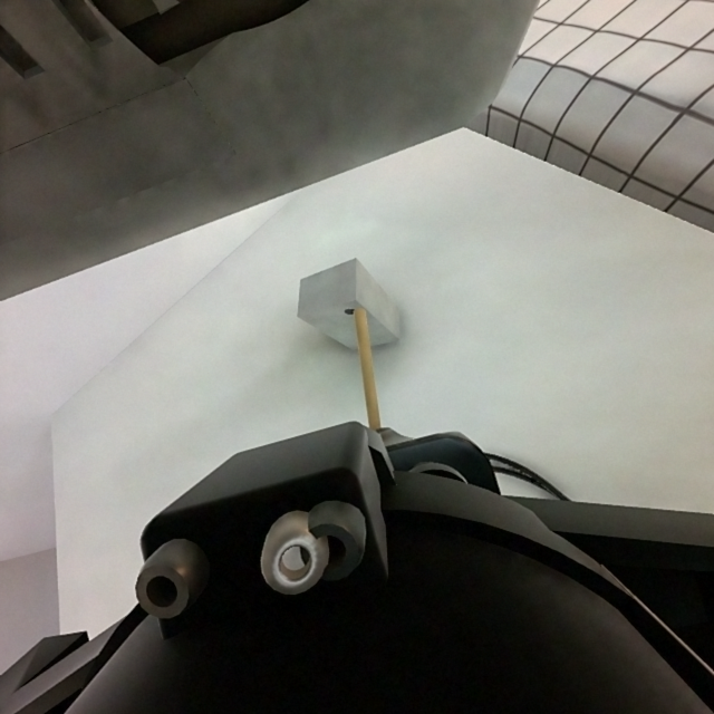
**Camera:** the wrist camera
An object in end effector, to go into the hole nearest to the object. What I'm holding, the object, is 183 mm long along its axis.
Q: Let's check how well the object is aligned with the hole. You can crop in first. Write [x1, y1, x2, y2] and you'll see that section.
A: [310, 260, 430, 380]
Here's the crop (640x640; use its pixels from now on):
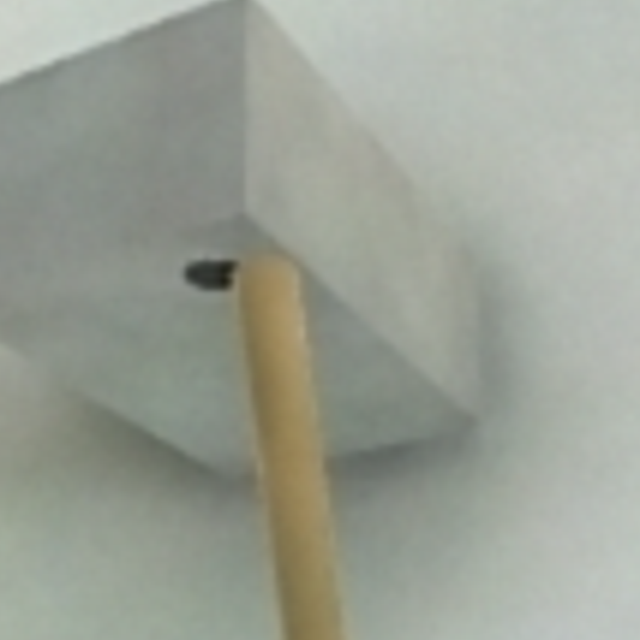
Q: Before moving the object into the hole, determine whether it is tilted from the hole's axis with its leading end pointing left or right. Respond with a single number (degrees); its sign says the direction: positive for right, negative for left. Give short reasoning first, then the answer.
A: Leading end at (263, 272)
30 mm back along its center line: (300, 538)
If it were straight, that would be at (263, 541)
The difference has a component of 36.3 px right
At about 10.19 px/mm, that's 36.3 / 10.19 = 3.6 mm
Its tail end leans asin(3.6 / 30) = 7° that way, so its leading end points left
=> -7
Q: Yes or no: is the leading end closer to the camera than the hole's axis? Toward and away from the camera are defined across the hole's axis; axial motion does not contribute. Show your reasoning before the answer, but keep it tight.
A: Leading end at (263, 272), hole at (215, 274)
Gap along the axis ≈ 6.9 mm
Pushed straight in, it lands at (263, 215)
Its miss has a component of 59.2 px closer to the camera
Scale that way ≈ 4.51 px/mm
Offset = 59.2 / 4.51 = 13.1 mm
=> Yes
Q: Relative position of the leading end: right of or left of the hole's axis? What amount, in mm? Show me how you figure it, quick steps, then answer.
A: Leading end at (263, 272), hole at (215, 274)
Gap along the axis ≈ 6.9 mm
Pushed straight in, it lands at (263, 215)
Its miss has a component of 48.4 px right
Scale that way ≈ 9.0 px/mm
Offset = 48.4 / 9.0 = 5.4 mm
=> 5.4 mm right
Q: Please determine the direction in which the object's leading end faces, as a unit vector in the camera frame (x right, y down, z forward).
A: [-0.12, -0.93, 0.34]
